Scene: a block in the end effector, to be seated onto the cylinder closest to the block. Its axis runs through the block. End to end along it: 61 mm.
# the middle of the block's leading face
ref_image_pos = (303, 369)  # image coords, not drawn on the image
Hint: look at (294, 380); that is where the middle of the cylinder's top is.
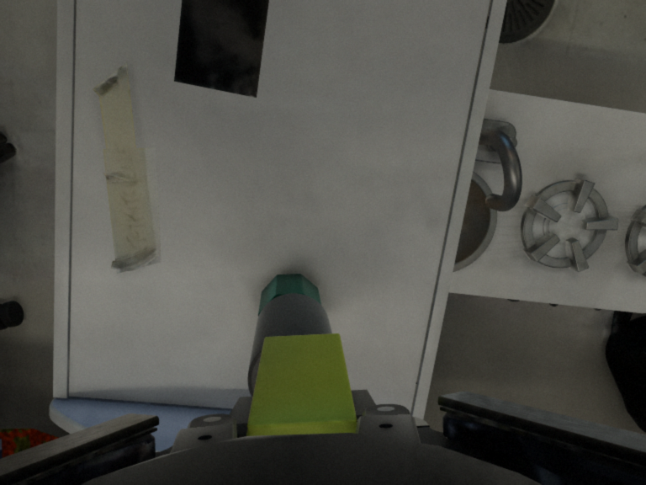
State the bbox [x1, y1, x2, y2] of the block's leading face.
[264, 332, 341, 406]

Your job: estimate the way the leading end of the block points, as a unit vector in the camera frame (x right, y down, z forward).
[-0.04, -0.20, 0.98]

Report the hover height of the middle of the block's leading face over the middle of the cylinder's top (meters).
0.029 m

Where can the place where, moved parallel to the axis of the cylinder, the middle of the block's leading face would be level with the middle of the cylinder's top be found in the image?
(301, 338)

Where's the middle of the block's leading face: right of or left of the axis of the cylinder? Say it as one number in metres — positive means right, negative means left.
0.004

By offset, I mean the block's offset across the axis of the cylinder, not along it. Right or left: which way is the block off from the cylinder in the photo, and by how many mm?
Right, 4 mm

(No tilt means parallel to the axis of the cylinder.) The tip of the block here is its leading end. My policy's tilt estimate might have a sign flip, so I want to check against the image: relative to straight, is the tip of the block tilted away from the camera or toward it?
The tip is tilted away from the camera.

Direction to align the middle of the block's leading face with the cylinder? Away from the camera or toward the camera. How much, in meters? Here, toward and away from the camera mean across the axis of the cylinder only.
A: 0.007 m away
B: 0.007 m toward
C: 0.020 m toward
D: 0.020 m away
D

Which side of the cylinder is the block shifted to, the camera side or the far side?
The camera side, 20 mm.

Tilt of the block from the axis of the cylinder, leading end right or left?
Right

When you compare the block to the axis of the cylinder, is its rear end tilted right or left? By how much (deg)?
Left, 1.9°
